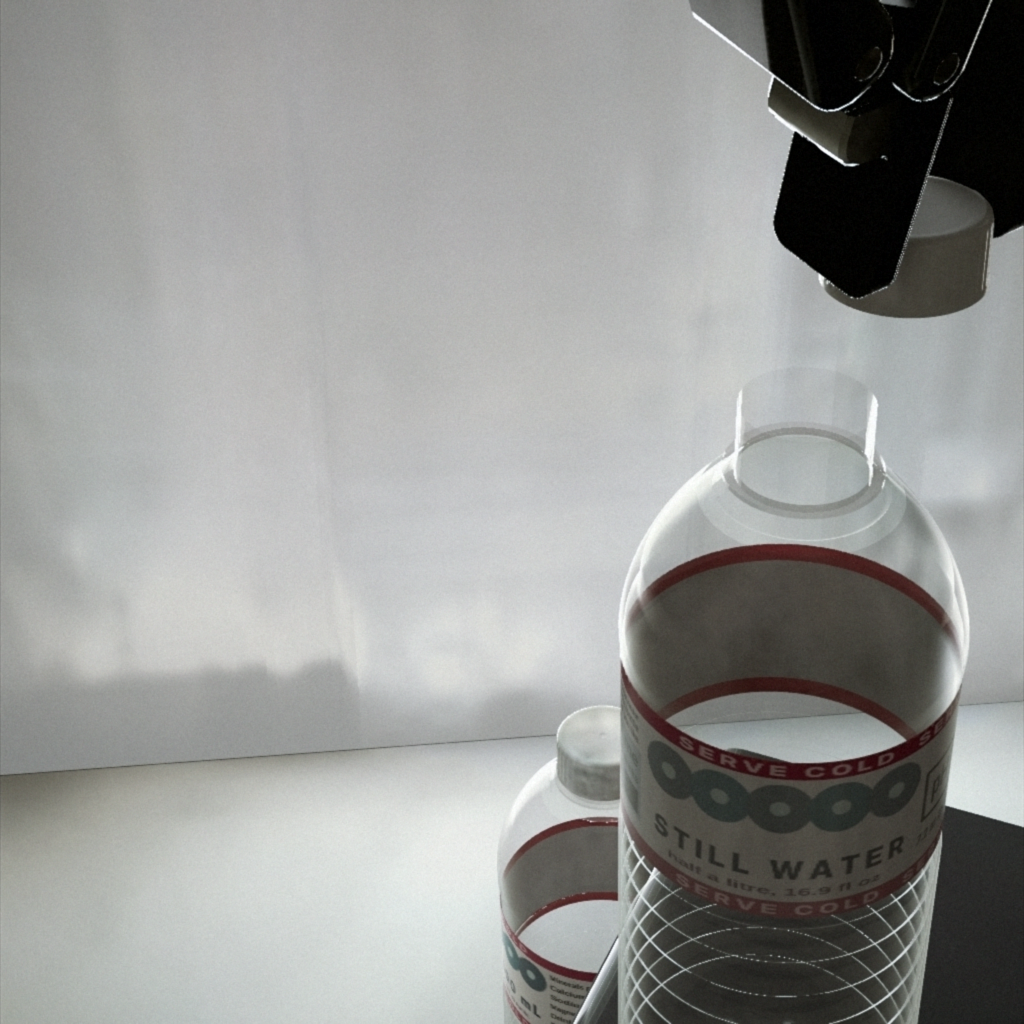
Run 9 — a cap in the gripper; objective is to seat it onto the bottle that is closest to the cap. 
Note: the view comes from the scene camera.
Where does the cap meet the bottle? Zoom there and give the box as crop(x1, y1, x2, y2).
crop(504, 30, 1024, 550)
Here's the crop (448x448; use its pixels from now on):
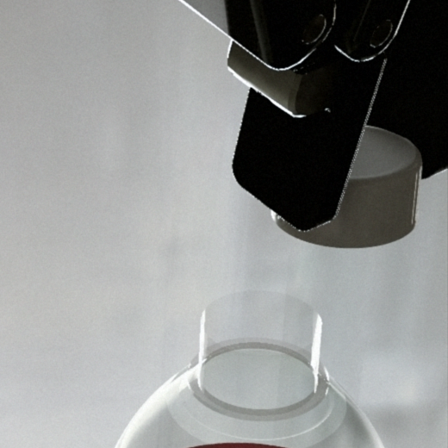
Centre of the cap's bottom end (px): x=344, y=213
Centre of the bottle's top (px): x=257, y=374
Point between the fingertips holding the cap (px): x=336, y=175
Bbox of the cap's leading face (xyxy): [272, 181, 418, 248]
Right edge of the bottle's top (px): x=329, y=380
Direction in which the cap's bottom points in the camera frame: [0.04, 0.83, 0.56]
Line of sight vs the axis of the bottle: 55.0°
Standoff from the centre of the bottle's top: 36.7 mm
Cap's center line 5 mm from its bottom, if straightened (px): x=346, y=190
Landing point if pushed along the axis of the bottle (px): x=327, y=371
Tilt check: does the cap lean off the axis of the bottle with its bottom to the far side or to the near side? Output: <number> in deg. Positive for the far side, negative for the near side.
-2.2
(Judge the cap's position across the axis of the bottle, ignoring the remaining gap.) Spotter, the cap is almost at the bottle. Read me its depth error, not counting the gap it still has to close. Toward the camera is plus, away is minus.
-3.1 mm
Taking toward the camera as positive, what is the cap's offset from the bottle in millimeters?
-3.1 mm
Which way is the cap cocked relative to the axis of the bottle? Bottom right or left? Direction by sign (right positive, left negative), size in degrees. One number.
1.4
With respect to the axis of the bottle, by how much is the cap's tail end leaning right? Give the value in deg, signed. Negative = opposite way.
-1.4
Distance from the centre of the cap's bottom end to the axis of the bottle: 14.3 mm
